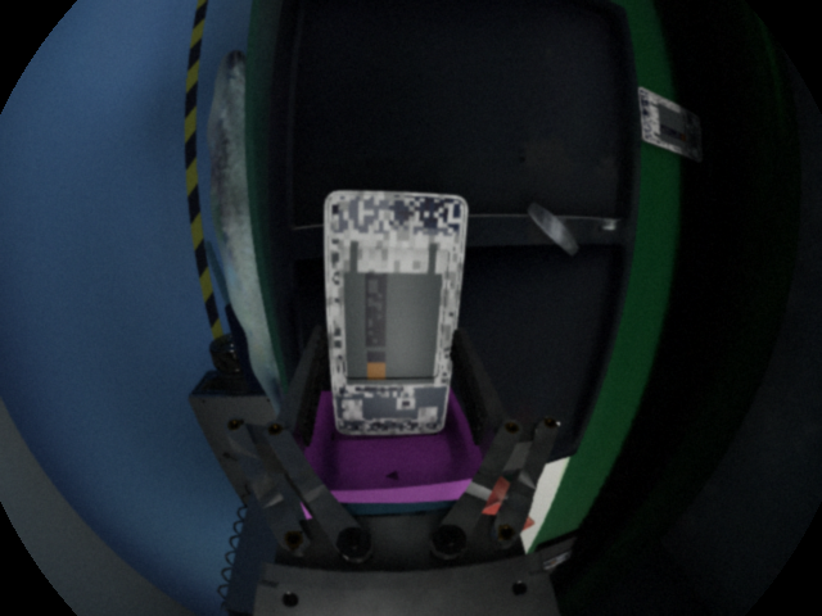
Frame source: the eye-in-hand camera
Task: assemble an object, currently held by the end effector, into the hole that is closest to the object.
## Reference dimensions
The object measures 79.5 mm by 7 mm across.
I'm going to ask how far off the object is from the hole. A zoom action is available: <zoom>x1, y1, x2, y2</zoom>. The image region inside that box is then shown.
<zoom>200, 170, 600, 570</zoom>
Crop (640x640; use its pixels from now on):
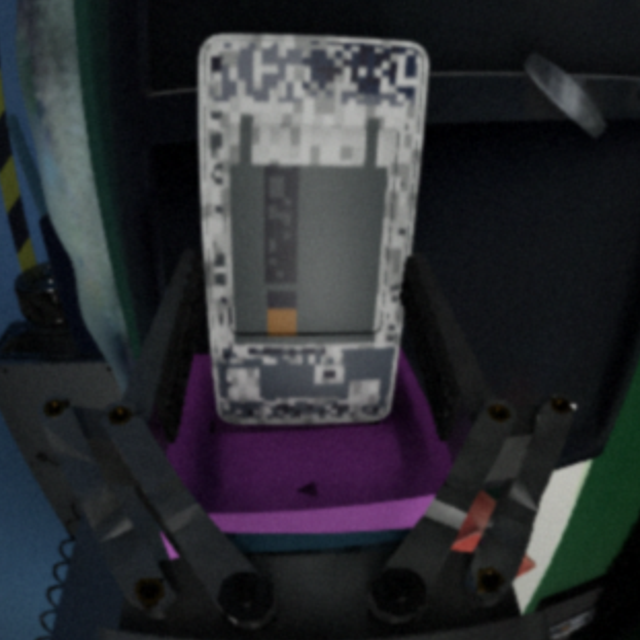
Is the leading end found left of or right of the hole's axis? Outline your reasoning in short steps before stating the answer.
Leading end at (304, 419), hole at (299, 423)
Gap along the axis ≈ 2.0 mm
Pushed straight in, it lands at (304, 422)
Its miss has a component of 4.7 px right
Scale that way ≈ 2.15 px/mm
Offset = 4.7 / 2.15 = 2.2 mm
=> right
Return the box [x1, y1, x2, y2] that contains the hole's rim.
[209, 409, 389, 433]
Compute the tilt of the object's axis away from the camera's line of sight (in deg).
47
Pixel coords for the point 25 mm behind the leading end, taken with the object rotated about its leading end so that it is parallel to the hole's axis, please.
(304, 377)
